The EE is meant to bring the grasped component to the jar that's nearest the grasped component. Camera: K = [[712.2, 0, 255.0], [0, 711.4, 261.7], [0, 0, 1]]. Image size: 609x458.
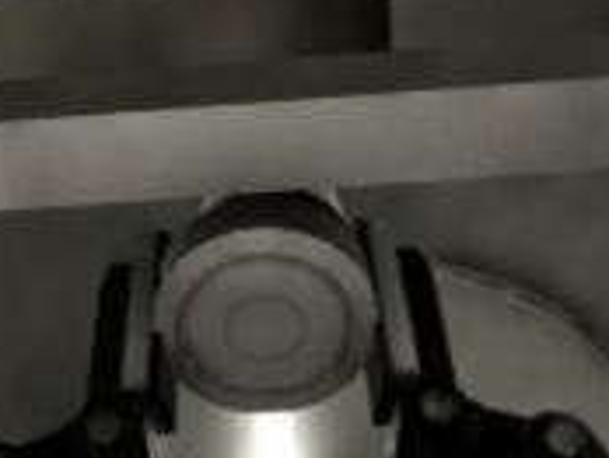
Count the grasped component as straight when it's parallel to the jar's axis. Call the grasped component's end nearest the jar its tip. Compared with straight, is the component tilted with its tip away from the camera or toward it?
It's tilted with its tip toward the camera.

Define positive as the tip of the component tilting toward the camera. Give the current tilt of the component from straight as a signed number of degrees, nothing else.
12

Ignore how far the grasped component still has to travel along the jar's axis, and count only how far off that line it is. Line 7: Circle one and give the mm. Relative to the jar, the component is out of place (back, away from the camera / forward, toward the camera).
Forward, toward the camera, 5.7 mm

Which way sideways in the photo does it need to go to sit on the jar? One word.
right
